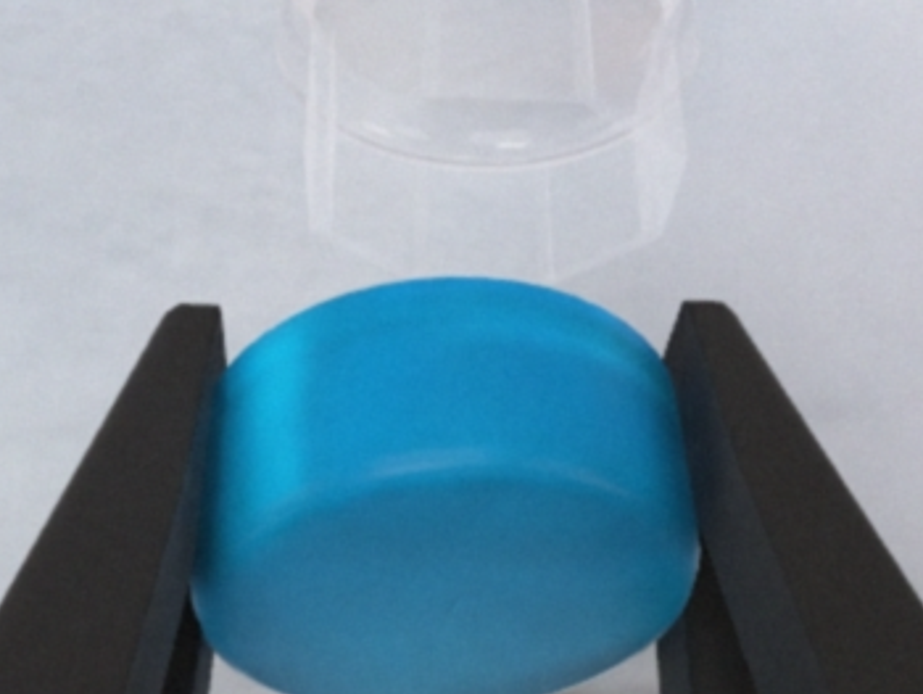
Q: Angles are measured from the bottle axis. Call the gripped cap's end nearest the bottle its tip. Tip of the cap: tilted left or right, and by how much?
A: Left by 2°

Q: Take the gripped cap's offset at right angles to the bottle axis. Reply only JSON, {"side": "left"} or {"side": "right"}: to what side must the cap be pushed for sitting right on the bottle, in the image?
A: {"side": "right"}

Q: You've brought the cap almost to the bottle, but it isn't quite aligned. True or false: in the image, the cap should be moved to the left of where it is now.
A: False

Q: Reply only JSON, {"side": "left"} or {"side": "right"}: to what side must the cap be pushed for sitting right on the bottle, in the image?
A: {"side": "right"}

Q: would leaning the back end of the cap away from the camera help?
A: yes

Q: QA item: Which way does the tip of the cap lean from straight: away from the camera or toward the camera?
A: The tip leans 13° away from the camera.

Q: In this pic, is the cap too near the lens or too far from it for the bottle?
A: Too far

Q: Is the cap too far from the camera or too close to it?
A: Too far from the camera, by 11 mm.
